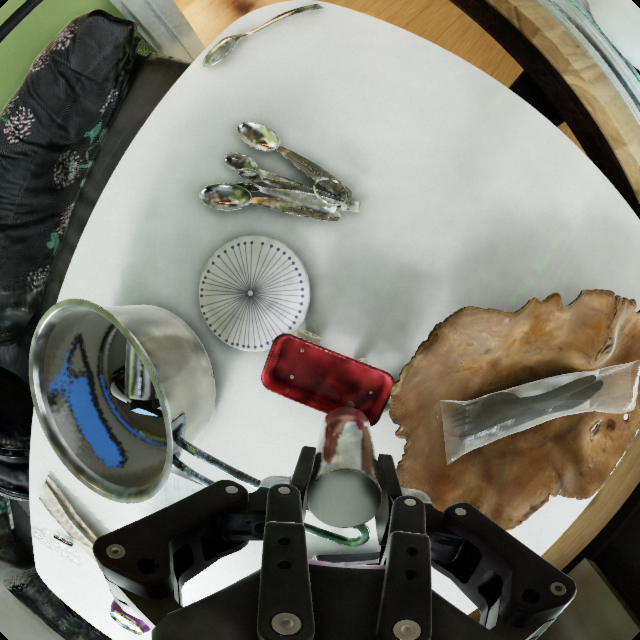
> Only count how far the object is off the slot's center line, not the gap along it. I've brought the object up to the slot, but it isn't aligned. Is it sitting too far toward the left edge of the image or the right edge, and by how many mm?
The right edge, 16.5 mm
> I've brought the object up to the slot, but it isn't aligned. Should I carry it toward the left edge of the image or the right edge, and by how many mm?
The left edge, 16.5 mm
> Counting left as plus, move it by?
16.5 mm
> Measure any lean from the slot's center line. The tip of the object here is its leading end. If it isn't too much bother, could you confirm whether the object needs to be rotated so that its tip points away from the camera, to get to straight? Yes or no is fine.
No
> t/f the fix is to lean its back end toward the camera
false
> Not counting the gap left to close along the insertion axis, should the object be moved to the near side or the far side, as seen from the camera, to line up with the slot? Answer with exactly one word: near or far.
near
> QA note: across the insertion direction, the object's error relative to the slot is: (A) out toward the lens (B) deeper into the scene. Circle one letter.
B
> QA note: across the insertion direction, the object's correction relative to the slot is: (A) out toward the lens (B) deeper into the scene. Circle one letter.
A
